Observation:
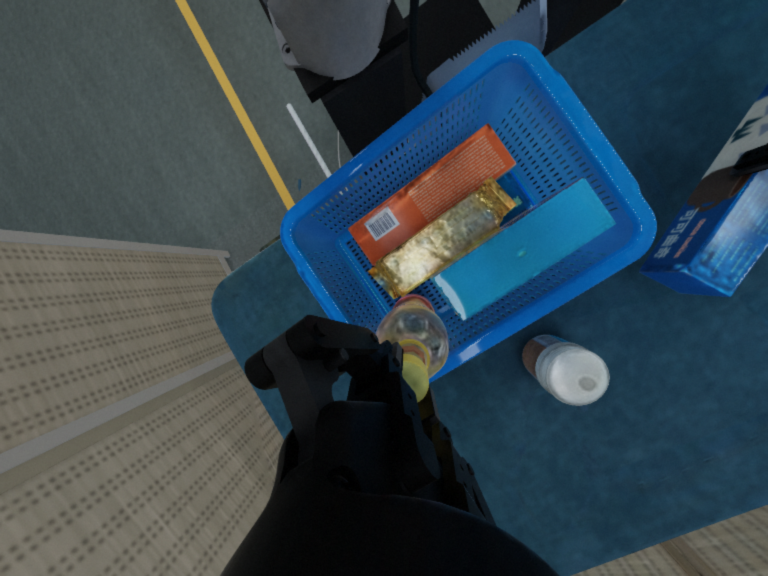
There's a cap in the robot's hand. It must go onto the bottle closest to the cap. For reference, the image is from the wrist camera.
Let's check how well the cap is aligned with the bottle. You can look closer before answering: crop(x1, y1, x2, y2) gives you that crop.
crop(350, 320, 450, 420)
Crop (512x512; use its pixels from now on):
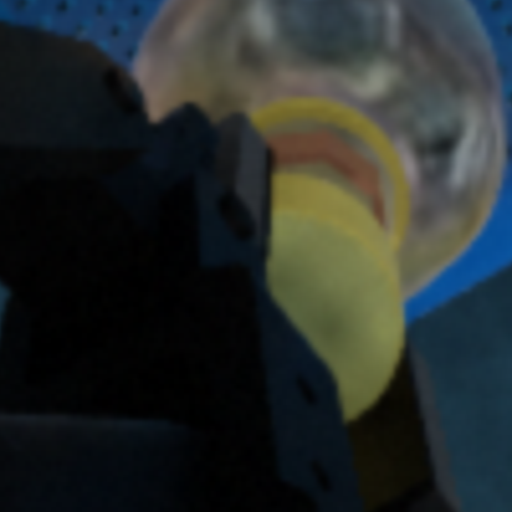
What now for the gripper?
Shift the cap 2.1 mm to the right and 1.6 mm nearer to the camera. Then guide it straight on.
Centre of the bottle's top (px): [306, 232]
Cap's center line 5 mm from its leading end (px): [285, 294]
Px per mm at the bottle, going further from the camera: 6.9
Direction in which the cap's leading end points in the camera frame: [0.13, -0.11, 0.99]
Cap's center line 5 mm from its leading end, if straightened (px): [285, 293]
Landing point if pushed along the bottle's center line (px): [290, 241]
